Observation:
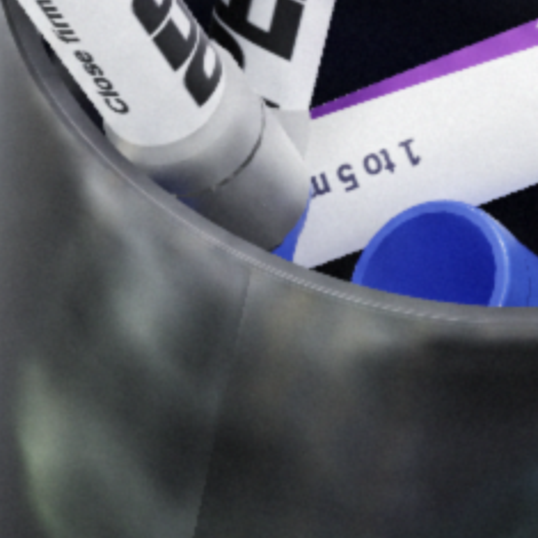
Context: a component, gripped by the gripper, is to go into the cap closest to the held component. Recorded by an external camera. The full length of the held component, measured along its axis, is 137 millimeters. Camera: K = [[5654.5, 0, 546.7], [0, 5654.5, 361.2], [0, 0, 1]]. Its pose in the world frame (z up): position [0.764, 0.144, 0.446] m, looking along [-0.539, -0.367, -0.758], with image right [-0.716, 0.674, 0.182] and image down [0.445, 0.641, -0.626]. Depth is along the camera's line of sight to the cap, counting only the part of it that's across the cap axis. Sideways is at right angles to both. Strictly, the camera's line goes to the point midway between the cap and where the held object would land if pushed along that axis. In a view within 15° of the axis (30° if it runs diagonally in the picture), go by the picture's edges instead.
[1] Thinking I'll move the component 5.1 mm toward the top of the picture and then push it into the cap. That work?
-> Not yet. Swing the component's back end 12° toward the bottom of the picture, pivoting on its leading end. Then make that move, and guide it straight in.
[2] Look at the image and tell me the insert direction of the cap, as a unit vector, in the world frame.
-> [-0.63, 0.20, -0.75]
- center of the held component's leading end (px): [272, 242]
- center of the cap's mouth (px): [428, 283]
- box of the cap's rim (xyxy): [360, 211, 495, 356]
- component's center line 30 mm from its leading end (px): [149, 68]
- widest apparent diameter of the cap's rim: 154 px
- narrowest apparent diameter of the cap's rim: 126 px
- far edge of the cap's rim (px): [376, 247]
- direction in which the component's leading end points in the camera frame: [0.31, 0.48, 0.82]
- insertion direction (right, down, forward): [0.44, 0.32, 0.84]
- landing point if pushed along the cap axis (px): [394, 327]
